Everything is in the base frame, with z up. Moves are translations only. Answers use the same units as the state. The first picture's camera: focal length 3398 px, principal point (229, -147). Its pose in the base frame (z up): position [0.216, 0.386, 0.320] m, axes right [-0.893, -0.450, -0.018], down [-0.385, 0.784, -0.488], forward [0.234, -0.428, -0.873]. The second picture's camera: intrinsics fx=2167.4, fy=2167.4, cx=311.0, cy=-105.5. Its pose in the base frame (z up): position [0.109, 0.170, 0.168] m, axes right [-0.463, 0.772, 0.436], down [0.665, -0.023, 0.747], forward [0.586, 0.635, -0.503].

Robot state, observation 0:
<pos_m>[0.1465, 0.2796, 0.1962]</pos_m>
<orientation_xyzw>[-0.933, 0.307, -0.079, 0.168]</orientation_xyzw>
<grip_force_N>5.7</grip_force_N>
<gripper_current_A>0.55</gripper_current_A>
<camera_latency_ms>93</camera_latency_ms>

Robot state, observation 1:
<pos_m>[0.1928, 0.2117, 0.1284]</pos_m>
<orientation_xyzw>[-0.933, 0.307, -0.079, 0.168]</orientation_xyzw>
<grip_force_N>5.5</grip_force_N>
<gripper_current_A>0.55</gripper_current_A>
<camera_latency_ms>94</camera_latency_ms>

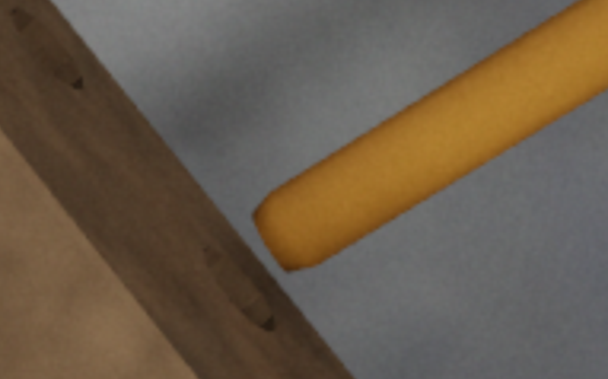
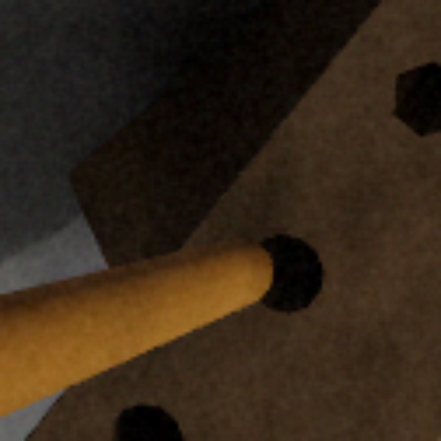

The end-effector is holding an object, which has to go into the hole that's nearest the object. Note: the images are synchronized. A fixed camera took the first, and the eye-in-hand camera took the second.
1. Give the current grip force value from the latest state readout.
5.5 N
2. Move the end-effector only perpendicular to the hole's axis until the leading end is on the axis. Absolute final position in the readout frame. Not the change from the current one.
[0.1916, 0.2140, 0.1309]
